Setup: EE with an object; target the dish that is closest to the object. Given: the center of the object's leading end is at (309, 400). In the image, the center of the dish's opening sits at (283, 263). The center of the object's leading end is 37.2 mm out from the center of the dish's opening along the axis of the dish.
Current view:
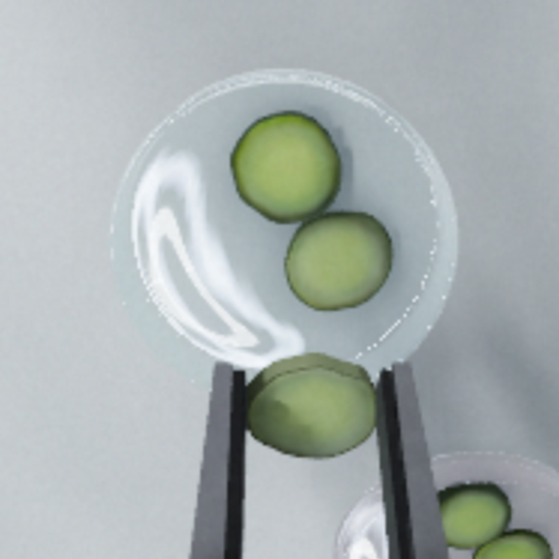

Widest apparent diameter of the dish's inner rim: 338 px
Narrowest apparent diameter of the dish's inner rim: 319 px
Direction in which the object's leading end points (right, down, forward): [-0.01, -0.62, 0.79]
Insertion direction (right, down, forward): [0.01, -0.48, 0.88]
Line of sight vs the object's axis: 43.4°
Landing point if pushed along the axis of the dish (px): (304, 330)
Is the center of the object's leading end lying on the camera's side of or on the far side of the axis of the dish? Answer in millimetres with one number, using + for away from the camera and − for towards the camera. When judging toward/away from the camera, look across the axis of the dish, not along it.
21.4
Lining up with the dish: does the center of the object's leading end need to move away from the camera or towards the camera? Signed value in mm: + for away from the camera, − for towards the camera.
-21.4
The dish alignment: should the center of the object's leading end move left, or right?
Left
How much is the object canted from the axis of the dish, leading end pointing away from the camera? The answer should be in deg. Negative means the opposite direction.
-9.6
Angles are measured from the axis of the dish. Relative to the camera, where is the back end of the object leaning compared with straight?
Away from the camera
